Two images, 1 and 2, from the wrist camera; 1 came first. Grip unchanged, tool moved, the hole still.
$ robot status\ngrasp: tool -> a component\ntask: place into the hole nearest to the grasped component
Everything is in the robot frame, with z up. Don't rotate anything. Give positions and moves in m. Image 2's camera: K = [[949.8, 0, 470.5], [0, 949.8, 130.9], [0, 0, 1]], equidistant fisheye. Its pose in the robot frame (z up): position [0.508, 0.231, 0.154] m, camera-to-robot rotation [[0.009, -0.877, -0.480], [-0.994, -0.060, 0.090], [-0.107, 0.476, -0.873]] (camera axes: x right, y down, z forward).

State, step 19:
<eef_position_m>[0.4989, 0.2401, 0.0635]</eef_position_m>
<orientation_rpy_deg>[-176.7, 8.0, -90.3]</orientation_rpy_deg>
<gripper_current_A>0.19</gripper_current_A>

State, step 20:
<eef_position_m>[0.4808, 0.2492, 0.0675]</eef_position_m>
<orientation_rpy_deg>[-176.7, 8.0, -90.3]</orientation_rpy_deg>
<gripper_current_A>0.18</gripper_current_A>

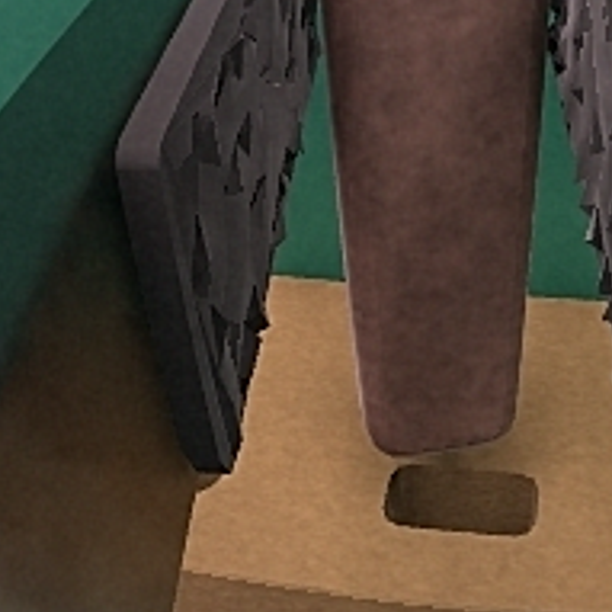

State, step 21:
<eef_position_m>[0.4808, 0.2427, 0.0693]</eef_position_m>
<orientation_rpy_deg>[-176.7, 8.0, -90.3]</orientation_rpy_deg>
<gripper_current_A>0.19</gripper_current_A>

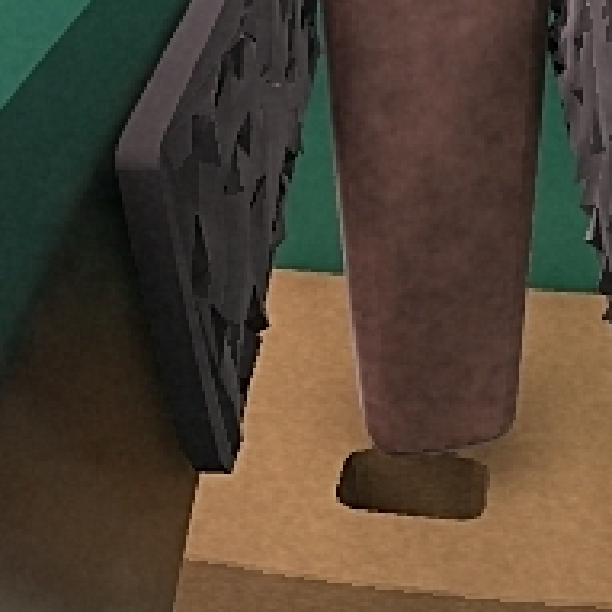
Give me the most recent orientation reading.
[-176.7, 8.0, -90.3]
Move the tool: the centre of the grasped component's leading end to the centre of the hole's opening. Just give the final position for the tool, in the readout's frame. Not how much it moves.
[0.4712, 0.2460, 0.0701]
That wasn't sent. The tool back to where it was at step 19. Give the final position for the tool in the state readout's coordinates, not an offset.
[0.4989, 0.2401, 0.0635]
